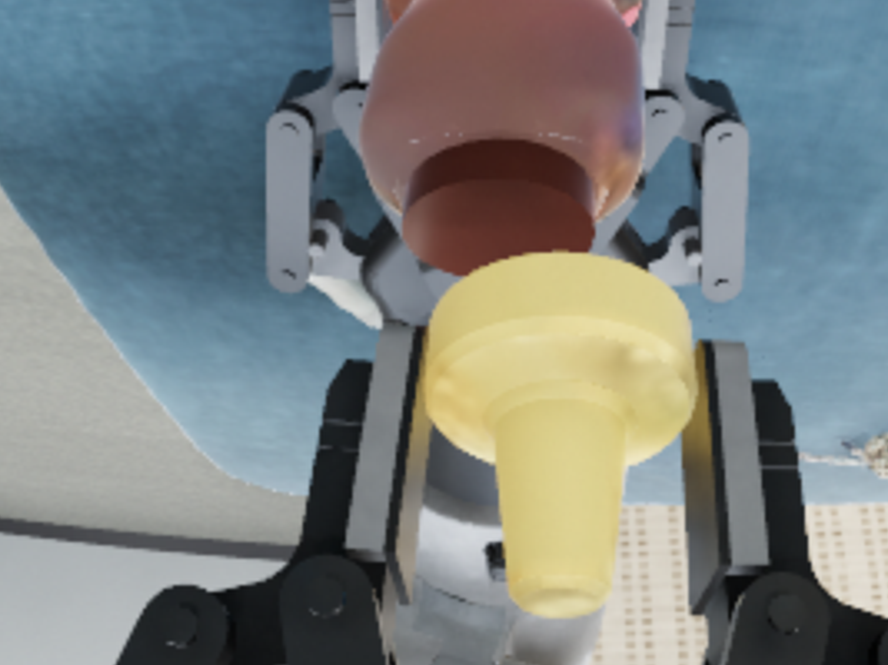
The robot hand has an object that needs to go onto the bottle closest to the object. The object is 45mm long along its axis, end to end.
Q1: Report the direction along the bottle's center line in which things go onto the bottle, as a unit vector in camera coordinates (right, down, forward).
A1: [-0.01, -0.88, 0.48]

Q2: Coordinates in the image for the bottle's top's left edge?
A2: (401, 233)

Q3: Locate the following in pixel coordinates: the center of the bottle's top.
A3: (498, 235)

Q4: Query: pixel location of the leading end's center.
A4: (560, 337)

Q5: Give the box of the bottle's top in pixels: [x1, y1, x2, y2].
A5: [403, 178, 595, 283]

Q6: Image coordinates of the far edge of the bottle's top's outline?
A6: (499, 283)

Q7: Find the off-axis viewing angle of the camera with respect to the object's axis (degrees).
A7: 54°

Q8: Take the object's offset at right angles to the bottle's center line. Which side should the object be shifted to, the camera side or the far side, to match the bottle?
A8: The far side, 15.5 mm.

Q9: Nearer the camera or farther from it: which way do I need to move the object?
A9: Farther from it.

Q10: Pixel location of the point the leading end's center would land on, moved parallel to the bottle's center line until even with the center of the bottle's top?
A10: (561, 189)

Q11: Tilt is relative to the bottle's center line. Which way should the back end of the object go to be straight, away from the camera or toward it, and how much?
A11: Away from the camera, 10 degrees.

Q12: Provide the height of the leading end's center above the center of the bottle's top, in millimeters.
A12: 28.6 mm

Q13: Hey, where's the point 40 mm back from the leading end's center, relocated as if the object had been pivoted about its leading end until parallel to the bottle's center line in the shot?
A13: (560, 587)

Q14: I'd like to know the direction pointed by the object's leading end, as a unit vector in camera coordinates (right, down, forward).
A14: [0.00, -0.78, 0.63]

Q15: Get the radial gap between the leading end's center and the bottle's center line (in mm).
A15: 19.1 mm
